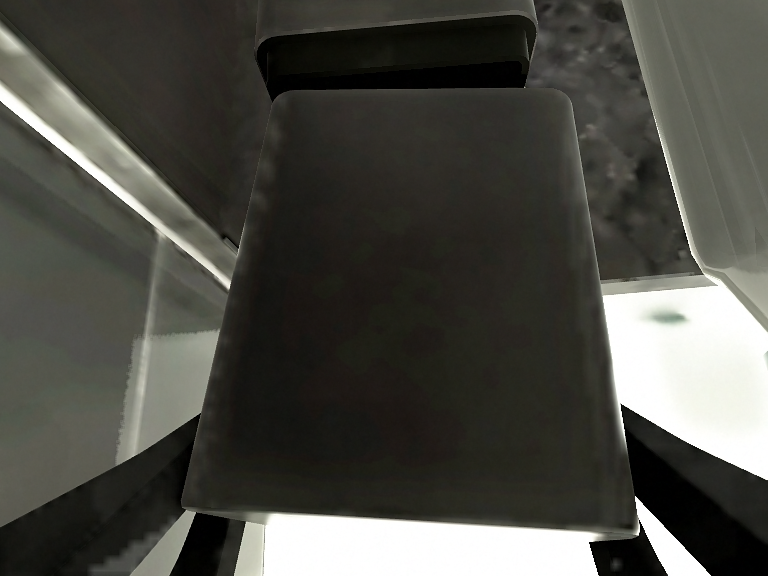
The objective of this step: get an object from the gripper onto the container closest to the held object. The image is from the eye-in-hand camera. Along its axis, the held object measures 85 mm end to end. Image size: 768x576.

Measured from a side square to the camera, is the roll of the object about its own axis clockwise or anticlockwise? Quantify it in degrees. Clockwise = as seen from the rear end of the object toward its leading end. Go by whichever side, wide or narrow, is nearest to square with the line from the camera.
Anticlockwise, 1.5 degrees
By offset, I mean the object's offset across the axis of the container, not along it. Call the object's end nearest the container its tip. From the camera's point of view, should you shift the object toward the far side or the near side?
The near side
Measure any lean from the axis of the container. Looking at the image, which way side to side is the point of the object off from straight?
Right
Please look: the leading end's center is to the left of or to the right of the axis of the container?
Right
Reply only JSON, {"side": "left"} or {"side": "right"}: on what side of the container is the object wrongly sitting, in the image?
{"side": "right"}
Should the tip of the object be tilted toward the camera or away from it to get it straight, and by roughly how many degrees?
Toward the camera, 6.2°
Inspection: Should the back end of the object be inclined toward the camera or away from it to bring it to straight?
The back end should be inclined 6.2° away from the camera.
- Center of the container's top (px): (401, 148)
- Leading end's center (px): (418, 186)
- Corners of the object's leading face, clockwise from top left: (263, 88), (580, 85), (522, 252), (317, 249)
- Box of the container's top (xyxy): [263, 52, 532, 210]
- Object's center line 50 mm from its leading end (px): (412, 360)
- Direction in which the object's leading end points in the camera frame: [0.06, -0.88, 0.46]
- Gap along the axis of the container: 11.9 mm
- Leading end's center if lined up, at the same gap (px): (403, 184)
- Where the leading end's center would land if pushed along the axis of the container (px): (415, 150)
